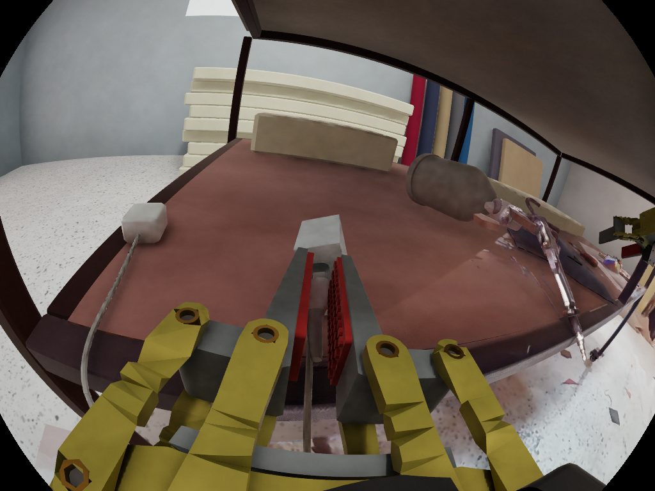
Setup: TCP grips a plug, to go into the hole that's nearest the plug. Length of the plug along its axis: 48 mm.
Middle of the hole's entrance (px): [318, 269]
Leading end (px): [319, 272]
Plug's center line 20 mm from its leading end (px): [317, 300]
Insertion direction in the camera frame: [0.03, -0.48, 0.88]
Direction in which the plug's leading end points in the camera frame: [0.02, -0.56, 0.83]
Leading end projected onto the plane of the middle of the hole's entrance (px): [320, 261]
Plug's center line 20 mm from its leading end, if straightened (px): [316, 297]
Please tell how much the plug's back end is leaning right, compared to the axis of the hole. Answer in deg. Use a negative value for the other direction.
1.6
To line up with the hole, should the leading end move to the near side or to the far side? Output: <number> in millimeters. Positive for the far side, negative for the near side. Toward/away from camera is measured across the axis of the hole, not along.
5.5
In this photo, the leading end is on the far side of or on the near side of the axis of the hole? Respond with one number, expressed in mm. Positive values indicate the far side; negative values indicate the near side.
-5.5
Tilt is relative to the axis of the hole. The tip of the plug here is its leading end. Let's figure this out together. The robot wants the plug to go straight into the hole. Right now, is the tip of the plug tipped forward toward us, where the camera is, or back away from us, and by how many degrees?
Forward toward us, 5.2 degrees.
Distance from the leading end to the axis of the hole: 5.6 mm
